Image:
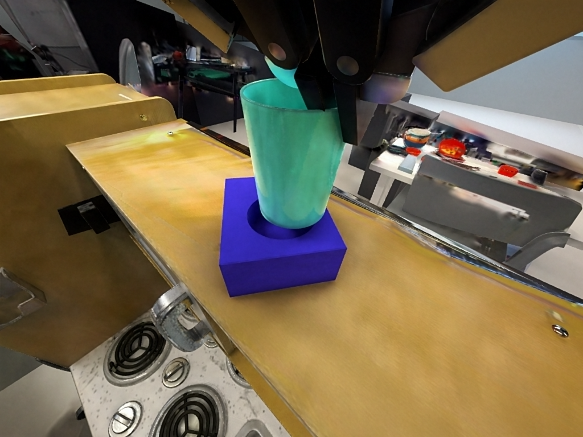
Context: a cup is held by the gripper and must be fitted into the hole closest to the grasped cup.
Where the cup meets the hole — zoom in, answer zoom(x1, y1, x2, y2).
zoom(140, 0, 420, 280)
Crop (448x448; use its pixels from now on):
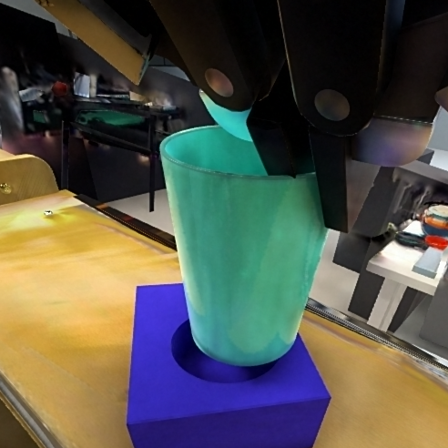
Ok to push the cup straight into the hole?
No. Tilt the cup's back end 2 deg farther from the camera, pivoting on its bottom. Shift the cup 6.9 mm left and 1.1 mm farther from the camera. Then push it straight in.
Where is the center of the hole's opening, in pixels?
(226, 341)
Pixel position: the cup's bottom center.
(244, 329)
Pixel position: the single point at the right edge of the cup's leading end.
(295, 331)
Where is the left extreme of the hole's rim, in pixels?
(171, 339)
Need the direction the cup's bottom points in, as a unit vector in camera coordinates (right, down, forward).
[-0.03, 0.71, 0.71]
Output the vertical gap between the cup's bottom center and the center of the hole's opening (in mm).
8.0
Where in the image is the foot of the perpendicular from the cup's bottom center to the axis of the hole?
(227, 327)
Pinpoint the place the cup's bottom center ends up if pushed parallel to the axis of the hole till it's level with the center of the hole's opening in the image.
(243, 344)
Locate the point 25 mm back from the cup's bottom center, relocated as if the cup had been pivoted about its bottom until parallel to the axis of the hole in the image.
(247, 274)
